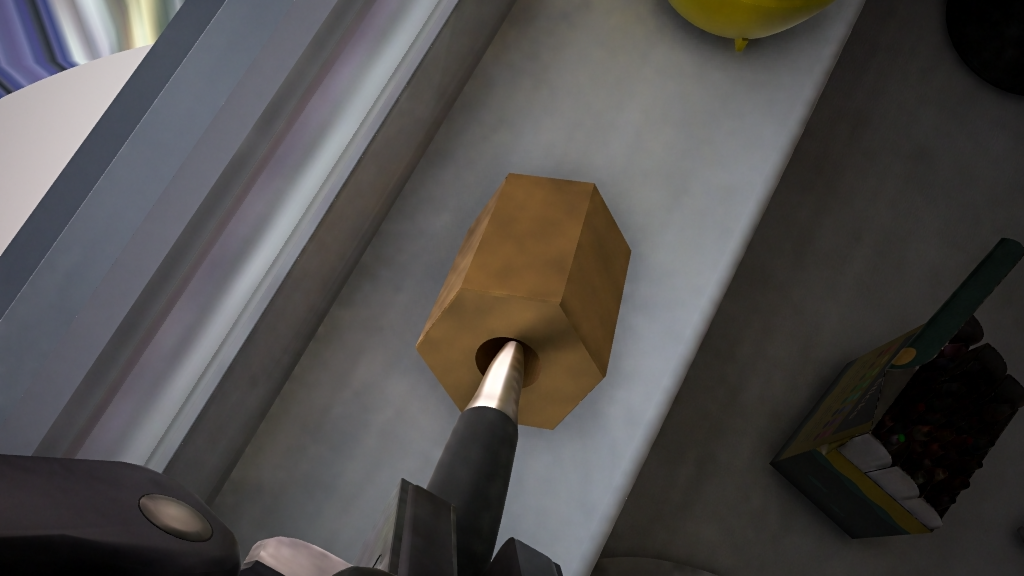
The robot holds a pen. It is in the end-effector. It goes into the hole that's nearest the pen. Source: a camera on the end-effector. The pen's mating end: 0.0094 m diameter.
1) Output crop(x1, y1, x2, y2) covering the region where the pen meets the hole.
crop(400, 210, 650, 460)
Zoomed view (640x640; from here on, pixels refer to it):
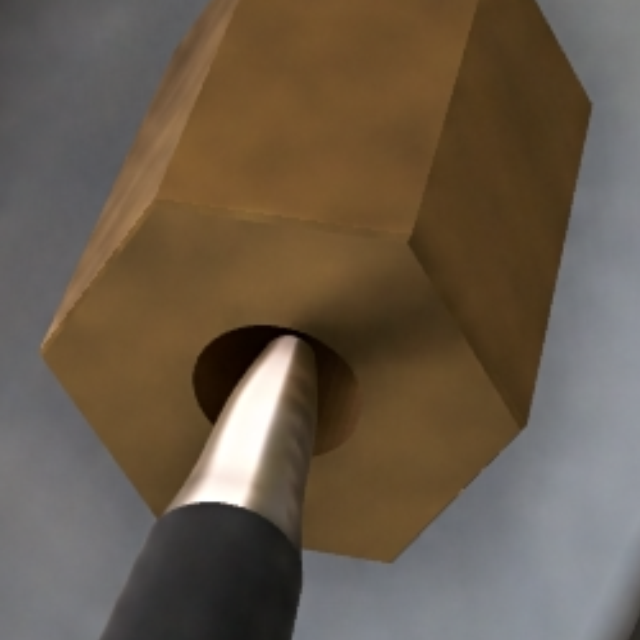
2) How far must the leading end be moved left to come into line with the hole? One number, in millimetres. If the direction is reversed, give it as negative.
+0.1
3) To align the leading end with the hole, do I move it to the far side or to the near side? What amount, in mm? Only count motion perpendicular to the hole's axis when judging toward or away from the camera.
4.9 mm to the far side
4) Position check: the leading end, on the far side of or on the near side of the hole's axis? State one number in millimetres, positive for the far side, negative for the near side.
-4.9
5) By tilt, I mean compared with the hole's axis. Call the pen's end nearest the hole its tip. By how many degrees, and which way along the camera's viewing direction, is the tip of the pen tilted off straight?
7° away from the camera
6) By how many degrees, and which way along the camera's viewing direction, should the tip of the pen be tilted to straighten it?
7° toward the camera
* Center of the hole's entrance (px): (277, 393)
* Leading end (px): (291, 355)
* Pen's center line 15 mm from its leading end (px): (249, 483)
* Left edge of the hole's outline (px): (194, 365)
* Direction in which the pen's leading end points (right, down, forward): [0.18, -0.50, 0.85]
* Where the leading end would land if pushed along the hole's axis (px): (294, 344)
